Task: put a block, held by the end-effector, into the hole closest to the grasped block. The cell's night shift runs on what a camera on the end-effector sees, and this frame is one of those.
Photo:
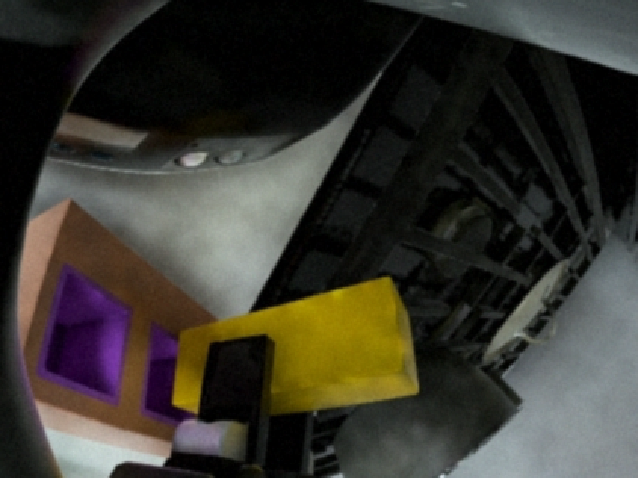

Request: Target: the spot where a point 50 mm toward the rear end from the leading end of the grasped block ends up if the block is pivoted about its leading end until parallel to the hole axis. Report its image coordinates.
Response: (325, 360)
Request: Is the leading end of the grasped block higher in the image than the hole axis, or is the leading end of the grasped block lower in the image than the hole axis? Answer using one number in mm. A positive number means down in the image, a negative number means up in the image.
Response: 1
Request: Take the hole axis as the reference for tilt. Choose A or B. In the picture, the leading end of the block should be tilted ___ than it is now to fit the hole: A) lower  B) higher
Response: B
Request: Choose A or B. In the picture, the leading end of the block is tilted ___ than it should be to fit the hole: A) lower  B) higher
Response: A
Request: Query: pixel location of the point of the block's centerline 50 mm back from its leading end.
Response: (320, 355)
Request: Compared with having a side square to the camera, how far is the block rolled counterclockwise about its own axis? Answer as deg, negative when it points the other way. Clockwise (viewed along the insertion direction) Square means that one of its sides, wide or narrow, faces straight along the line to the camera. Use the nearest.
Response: -23.3
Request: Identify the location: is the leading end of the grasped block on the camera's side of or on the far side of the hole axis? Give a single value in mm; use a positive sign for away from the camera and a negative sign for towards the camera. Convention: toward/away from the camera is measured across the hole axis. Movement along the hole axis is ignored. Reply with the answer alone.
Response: 6
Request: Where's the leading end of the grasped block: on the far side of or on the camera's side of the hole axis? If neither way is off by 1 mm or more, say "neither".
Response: far side
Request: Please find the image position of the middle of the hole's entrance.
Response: (172, 378)
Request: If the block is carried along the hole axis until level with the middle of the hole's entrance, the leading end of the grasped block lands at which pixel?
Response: (182, 379)
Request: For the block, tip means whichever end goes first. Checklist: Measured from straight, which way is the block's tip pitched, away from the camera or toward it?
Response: The tip is pitched 5.5° away from the camera.
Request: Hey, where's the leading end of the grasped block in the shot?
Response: (198, 377)
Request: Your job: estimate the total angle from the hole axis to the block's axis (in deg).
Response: 6.0°
